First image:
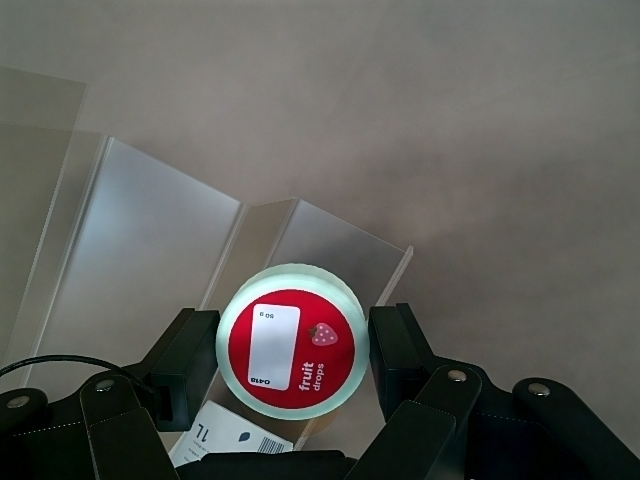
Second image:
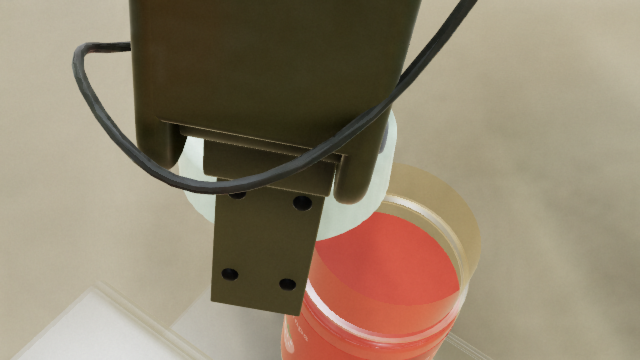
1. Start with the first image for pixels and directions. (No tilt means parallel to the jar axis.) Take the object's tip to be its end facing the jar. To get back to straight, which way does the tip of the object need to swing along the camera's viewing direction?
Toward the camera
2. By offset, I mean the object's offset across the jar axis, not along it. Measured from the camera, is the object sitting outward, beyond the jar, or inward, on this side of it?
Inward
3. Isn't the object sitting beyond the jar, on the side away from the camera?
No
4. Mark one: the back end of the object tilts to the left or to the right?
right
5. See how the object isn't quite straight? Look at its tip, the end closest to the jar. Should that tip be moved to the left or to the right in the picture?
Right
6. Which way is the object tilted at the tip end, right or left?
Left
